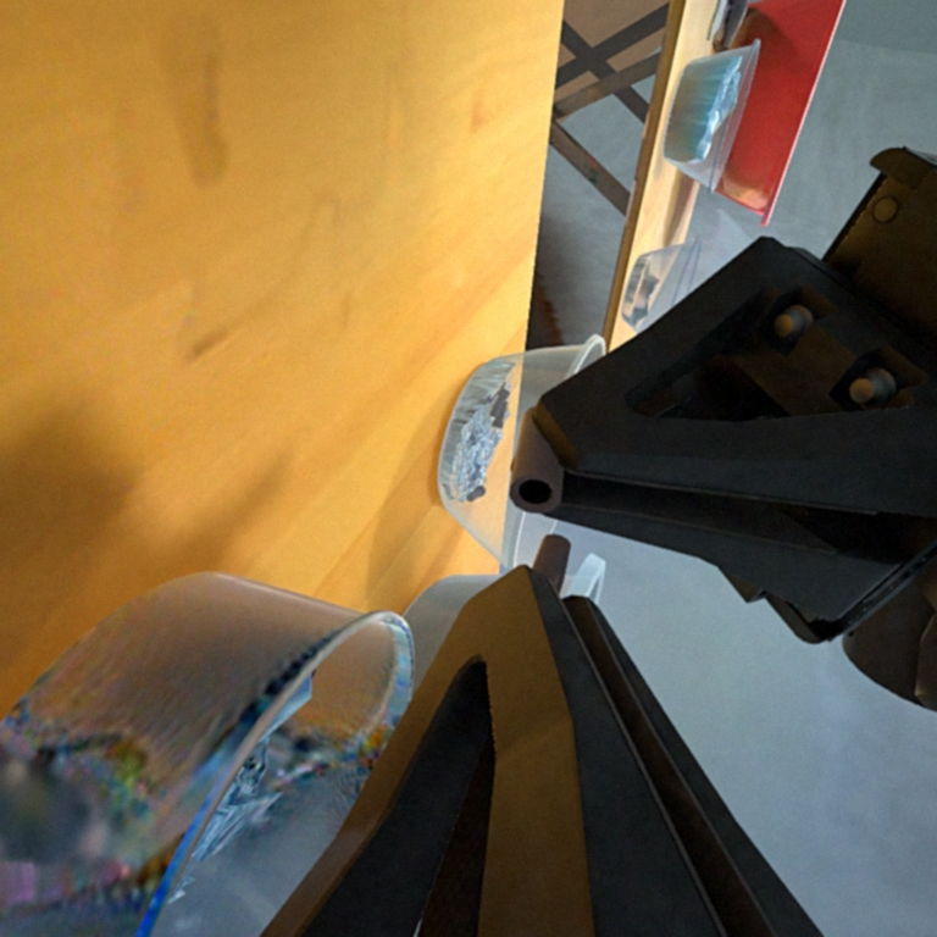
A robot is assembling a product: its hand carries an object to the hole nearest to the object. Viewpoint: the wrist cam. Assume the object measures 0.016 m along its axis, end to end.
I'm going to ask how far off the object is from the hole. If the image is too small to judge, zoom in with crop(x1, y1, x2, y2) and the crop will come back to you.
crop(500, 440, 650, 590)
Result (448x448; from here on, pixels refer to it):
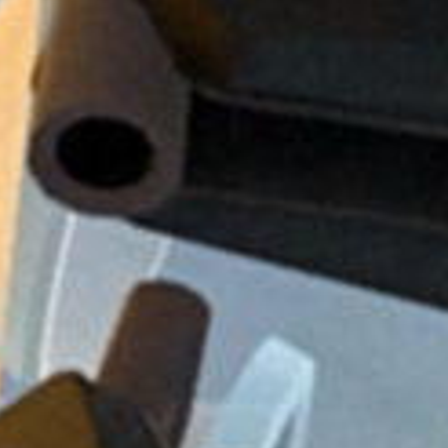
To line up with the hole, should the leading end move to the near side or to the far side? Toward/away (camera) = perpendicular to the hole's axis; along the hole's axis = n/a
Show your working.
Leading end at (169, 307), hole at (104, 161)
Gap along the axis ≈ 7.2 mm
Pushed straight in, it lands at (178, 213)
Its miss has a component of 42.5 px to the far side
Scale that way ≈ 13.86 px/mm
Offset = 42.5 / 13.86 = 3.1 mm
Answer: near side
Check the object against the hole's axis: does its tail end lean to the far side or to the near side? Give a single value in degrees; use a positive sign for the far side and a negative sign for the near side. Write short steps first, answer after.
If it were straight, the object would be seen about 45° from end-on
It's seen about 53° from end-on
Its tail end leans 53 - 45 = 8° to the far side, so its leading end points to the near side
Answer: +8
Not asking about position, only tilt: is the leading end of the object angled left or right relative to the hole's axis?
right
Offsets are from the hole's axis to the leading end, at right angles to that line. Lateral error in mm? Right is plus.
4.3 mm
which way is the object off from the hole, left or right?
right
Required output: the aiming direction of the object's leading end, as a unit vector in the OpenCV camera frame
[0.31, -0.70, 0.64]
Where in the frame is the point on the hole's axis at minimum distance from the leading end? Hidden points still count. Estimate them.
(90, 253)
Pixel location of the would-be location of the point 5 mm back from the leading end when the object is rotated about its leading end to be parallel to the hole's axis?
(162, 378)
